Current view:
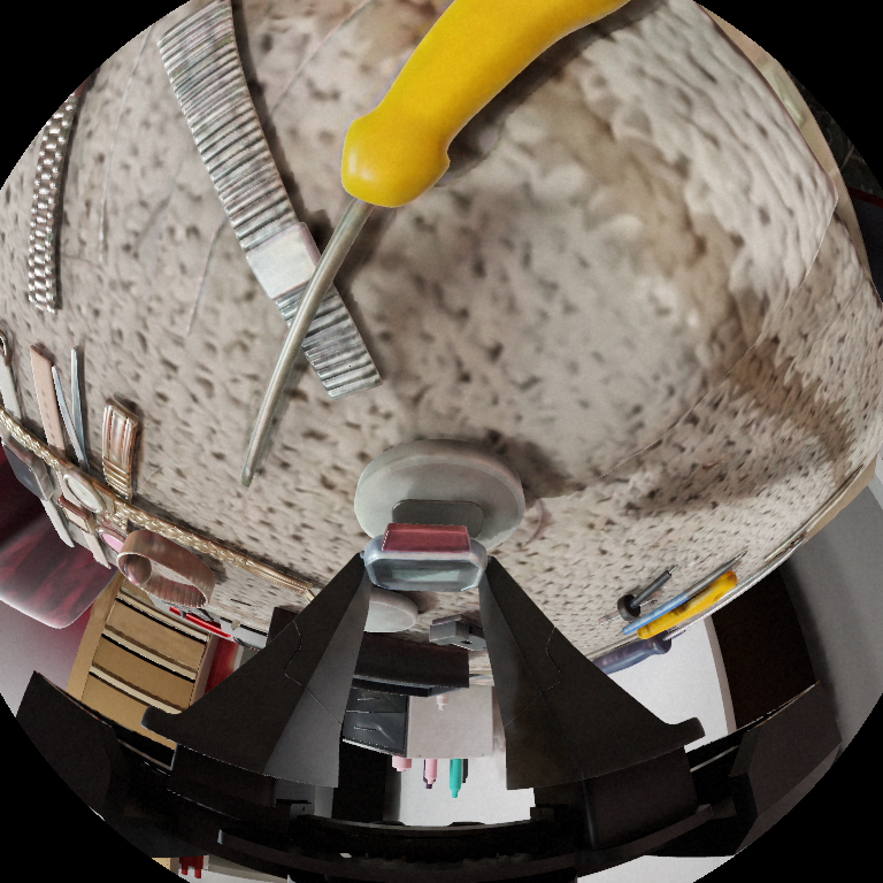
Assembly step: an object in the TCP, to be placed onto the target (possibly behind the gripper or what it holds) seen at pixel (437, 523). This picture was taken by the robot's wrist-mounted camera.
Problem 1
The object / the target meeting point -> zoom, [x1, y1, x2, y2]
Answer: [350, 440, 530, 620]
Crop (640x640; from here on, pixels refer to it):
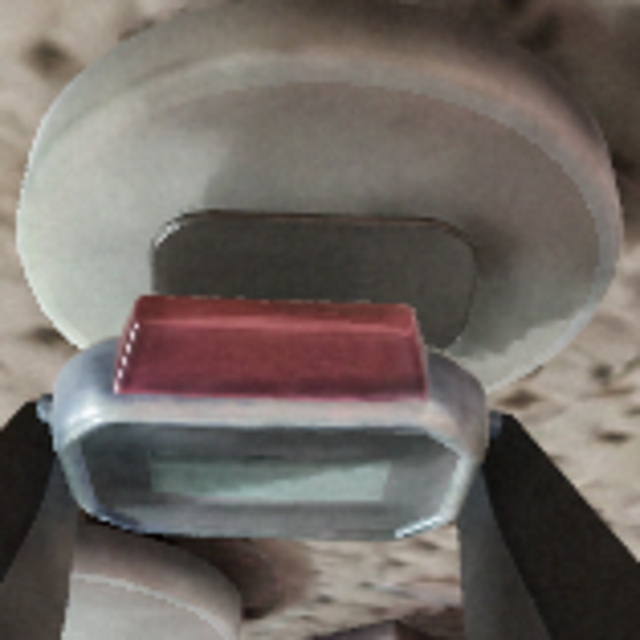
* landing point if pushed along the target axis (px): (274, 292)
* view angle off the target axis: 55 deg
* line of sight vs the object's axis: 65 deg

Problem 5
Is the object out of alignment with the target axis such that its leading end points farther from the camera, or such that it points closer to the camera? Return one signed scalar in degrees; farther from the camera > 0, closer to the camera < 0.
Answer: -5
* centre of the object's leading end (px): (270, 407)

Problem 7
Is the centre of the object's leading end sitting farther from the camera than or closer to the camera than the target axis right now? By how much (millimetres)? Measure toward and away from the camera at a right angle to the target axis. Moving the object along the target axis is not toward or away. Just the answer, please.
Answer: closer, 1 mm
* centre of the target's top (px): (312, 297)
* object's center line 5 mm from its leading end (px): (268, 461)
